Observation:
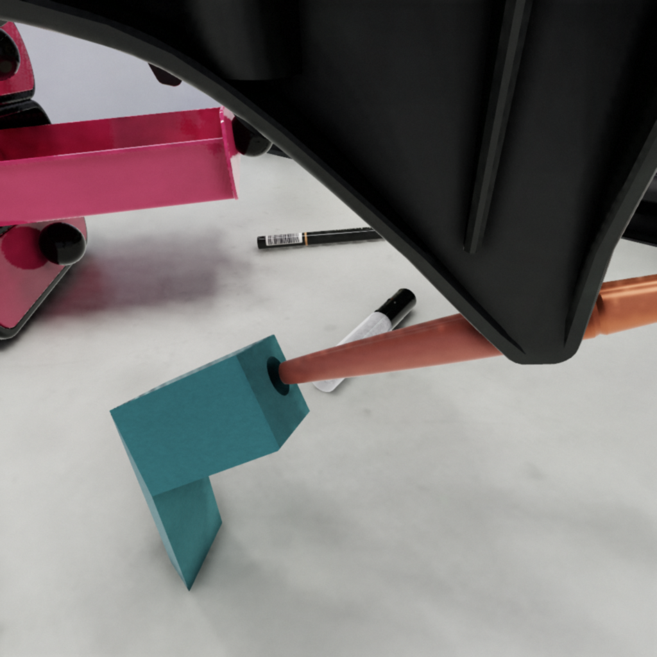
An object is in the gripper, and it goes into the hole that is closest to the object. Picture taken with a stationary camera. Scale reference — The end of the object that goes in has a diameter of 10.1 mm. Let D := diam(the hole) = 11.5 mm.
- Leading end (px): (281, 373)
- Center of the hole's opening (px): (278, 375)
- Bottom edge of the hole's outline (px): (286, 395)
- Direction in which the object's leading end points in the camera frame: [-0.91, 0.21, 0.36]
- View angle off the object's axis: 62°
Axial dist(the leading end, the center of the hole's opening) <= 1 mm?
Yes
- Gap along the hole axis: 0.8 mm
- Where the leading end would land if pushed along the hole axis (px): (278, 375)
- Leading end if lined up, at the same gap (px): (280, 374)
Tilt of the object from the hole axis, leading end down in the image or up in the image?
Up
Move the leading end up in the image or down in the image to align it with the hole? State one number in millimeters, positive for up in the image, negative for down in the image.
-0.2
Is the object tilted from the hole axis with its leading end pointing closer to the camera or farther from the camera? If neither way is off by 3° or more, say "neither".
Farther
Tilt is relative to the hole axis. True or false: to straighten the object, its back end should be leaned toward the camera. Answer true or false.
false
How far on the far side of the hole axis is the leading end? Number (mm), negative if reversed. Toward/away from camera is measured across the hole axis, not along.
0.3
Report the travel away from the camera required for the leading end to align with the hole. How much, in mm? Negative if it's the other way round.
-0.3
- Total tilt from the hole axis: 11°
